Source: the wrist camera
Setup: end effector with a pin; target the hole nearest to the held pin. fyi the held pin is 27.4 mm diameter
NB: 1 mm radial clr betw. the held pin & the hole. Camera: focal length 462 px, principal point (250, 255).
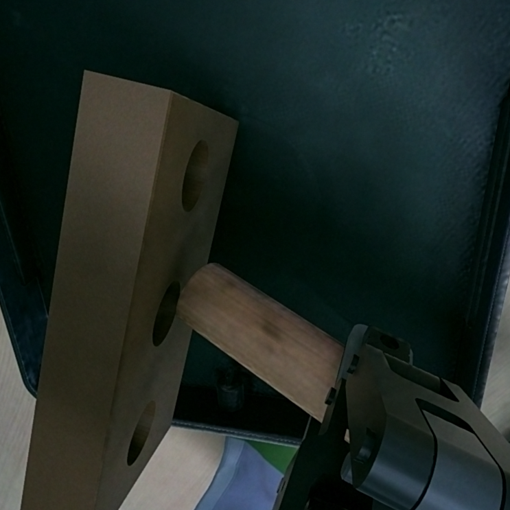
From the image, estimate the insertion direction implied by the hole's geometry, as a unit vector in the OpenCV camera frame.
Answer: [-0.96, -0.27, 0.12]
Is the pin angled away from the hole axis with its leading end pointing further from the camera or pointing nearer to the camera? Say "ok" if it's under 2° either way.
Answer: further
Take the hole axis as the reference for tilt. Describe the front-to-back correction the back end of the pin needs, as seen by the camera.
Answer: Leaning away from the camera
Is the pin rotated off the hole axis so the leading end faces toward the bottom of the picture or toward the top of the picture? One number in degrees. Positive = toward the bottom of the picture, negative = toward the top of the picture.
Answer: -17
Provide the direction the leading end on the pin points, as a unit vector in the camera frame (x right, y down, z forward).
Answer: [-0.79, -0.49, 0.36]
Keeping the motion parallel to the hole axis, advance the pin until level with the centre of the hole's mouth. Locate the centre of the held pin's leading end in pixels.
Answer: (171, 282)
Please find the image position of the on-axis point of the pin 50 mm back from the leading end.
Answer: (299, 359)
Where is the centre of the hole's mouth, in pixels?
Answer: (167, 312)
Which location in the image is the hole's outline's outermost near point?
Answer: (157, 311)
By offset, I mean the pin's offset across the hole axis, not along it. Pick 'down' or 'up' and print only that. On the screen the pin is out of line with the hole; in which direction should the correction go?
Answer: down
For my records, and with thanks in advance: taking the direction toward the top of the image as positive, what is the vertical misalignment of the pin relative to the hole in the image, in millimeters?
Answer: +13 mm
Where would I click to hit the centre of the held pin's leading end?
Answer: (198, 290)
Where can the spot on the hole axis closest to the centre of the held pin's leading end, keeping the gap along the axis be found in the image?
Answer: (192, 320)
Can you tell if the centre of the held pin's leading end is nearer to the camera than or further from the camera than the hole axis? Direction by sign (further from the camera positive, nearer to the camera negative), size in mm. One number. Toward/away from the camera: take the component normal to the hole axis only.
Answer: -8
